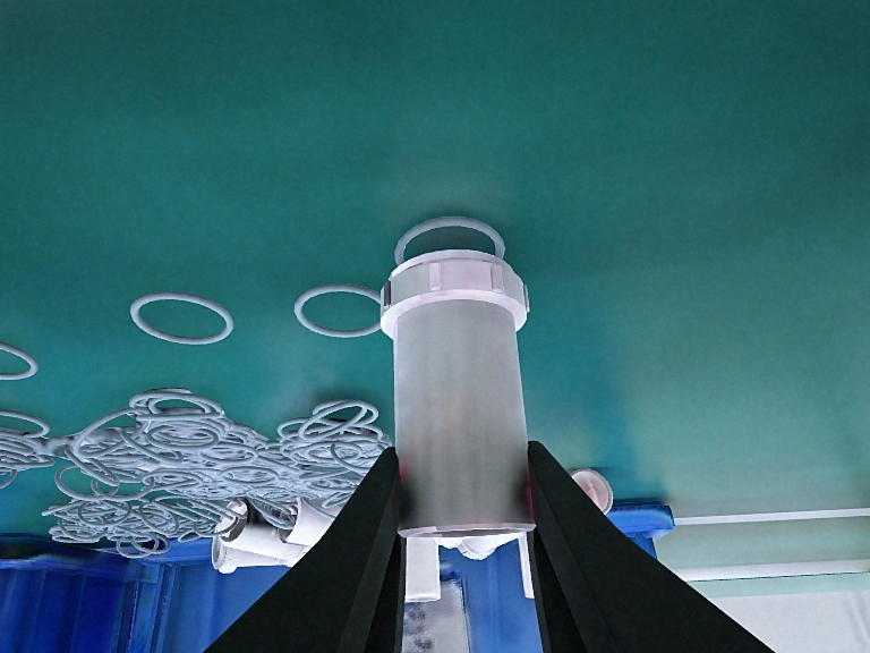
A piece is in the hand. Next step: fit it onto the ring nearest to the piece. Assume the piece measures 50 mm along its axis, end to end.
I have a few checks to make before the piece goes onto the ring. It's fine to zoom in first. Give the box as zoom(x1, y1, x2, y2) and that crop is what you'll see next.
zoom(240, 183, 710, 653)
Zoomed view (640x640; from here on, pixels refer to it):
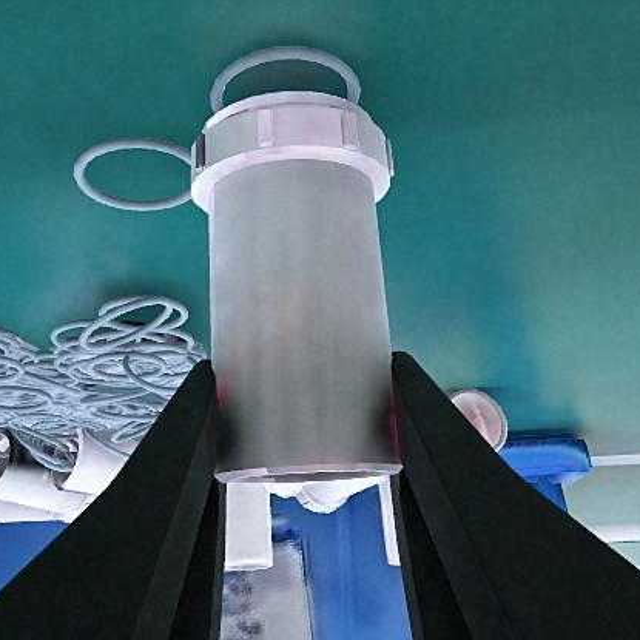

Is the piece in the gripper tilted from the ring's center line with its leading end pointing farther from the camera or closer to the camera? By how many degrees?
6.9° closer

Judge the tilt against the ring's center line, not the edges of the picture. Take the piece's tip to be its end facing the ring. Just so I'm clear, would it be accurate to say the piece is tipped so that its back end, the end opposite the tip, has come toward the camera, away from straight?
No

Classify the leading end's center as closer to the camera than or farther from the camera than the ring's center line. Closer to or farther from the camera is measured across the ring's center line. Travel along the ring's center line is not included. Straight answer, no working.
Closer

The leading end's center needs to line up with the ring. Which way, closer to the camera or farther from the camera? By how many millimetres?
2 mm farther

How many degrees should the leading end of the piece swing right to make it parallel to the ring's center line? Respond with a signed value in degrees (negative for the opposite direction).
-0.5

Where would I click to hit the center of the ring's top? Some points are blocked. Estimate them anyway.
[285, 102]

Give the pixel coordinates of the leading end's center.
[287, 132]

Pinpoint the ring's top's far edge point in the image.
[288, 144]

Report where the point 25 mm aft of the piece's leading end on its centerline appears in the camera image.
[296, 288]

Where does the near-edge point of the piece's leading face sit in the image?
[283, 88]

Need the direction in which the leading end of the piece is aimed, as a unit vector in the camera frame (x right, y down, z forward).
[-0.04, -0.92, 0.39]

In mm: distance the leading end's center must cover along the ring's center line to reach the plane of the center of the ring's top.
7 mm

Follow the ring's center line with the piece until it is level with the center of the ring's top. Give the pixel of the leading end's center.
[284, 95]

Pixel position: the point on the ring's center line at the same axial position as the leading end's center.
[287, 138]

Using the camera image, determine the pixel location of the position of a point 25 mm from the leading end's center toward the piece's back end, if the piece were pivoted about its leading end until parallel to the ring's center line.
[297, 280]
